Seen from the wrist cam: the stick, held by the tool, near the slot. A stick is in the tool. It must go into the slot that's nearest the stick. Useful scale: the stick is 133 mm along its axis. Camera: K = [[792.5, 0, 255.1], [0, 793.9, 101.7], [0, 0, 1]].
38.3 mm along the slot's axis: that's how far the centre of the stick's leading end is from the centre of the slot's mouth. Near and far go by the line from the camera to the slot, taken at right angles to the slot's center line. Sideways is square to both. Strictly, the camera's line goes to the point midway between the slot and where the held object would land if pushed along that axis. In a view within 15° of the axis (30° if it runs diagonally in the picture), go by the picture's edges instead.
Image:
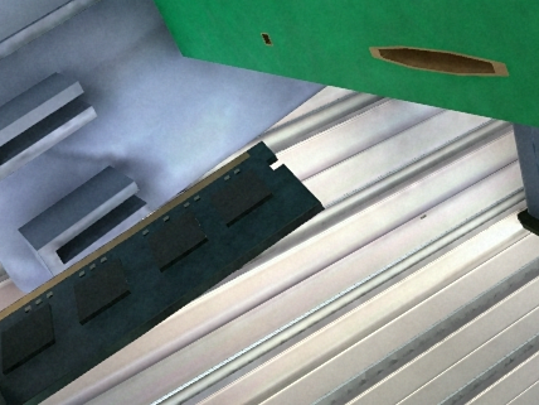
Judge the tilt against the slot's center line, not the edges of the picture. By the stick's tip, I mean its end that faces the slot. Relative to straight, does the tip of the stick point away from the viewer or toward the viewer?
toward
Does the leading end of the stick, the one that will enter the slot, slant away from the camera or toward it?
toward
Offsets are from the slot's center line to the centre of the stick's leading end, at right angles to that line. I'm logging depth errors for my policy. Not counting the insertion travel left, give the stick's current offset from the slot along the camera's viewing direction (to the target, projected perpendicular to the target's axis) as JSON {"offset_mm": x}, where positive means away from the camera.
{"offset_mm": -2.5}
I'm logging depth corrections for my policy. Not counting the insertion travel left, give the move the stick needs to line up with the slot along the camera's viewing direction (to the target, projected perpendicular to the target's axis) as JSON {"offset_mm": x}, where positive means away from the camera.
{"offset_mm": 2.5}
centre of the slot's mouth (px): [431, 60]
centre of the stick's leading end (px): [290, 171]
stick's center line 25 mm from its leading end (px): [169, 251]
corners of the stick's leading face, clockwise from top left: [262, 140], [320, 200], [324, 207], [266, 146]
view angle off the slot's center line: 57 degrees
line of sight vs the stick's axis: 84 degrees
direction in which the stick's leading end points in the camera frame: [0.83, -0.54, 0.11]
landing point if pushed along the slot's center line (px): [438, 57]
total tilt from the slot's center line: 15 degrees
